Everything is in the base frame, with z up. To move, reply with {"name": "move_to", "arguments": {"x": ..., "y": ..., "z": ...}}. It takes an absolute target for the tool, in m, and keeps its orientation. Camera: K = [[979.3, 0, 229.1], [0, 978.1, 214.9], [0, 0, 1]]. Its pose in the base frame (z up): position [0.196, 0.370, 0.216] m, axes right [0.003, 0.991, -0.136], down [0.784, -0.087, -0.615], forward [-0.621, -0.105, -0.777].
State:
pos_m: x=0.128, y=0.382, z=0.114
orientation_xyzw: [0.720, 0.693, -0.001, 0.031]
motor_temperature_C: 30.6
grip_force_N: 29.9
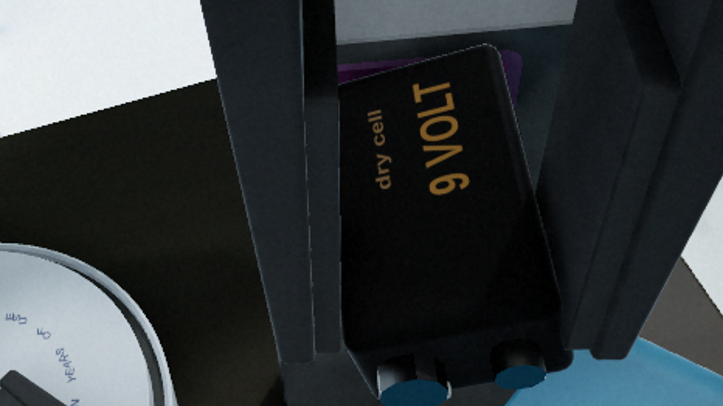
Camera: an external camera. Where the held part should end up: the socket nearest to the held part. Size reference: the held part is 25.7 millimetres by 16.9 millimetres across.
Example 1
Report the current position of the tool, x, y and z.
x=0.128, y=0.382, z=0.114

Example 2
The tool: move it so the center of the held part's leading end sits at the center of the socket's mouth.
{"name": "move_to", "arguments": {"x": 0.127, "y": 0.382, "z": 0.112}}
